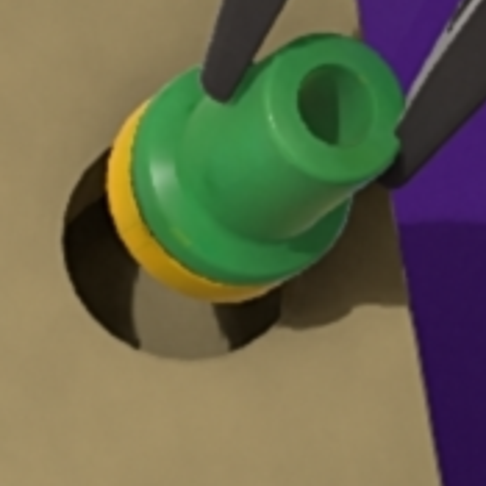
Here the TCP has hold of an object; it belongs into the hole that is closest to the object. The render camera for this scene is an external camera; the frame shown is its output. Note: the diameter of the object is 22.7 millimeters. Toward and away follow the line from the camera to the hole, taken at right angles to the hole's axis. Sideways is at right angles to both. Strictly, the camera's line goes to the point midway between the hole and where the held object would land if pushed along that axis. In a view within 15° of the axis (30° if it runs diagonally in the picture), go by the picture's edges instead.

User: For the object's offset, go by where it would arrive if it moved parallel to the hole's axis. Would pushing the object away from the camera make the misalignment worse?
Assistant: Yes
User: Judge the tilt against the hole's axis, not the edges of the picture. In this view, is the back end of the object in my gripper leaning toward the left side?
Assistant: No
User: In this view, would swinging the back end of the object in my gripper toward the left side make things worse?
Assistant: No
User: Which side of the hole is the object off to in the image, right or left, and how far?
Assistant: Right, 0.6 mm
